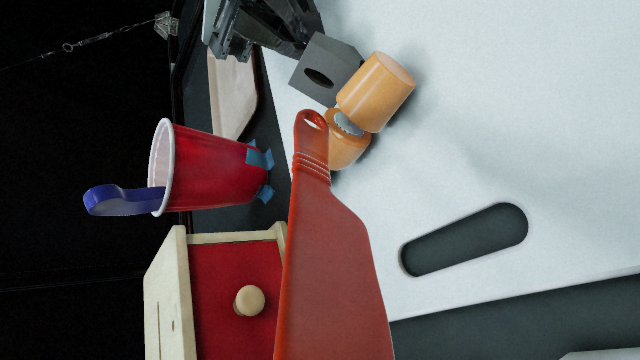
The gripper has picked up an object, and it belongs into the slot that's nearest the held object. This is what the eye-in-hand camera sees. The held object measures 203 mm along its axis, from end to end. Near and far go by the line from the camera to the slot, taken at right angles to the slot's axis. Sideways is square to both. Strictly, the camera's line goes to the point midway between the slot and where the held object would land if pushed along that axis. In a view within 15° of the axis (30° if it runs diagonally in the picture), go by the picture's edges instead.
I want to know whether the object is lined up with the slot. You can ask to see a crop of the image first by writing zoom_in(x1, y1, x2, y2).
zoom_in(200, 20, 380, 200)
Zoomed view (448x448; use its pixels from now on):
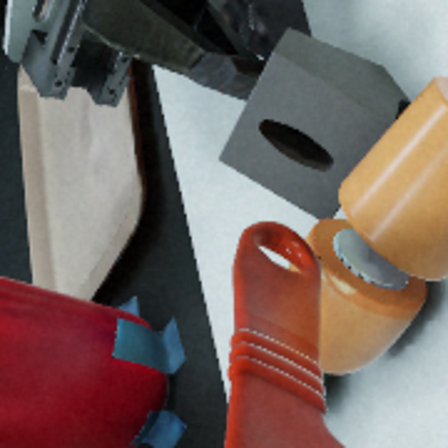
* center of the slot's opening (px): [296, 145]
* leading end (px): [277, 234]
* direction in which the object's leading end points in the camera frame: [-0.05, -0.57, 0.82]
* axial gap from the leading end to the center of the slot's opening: 33.4 mm
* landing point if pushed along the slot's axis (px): [299, 181]
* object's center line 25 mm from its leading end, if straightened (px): [257, 283]
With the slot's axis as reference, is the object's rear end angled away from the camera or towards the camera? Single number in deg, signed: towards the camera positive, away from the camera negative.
9
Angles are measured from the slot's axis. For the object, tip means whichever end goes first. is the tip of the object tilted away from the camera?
yes
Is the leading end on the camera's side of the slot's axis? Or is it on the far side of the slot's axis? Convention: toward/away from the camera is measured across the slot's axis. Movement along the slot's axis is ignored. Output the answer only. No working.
far side
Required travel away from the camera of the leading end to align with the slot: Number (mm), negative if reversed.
-9.7
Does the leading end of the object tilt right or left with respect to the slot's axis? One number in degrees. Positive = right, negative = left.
-10
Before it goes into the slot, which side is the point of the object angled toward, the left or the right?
It's angled toward the left.
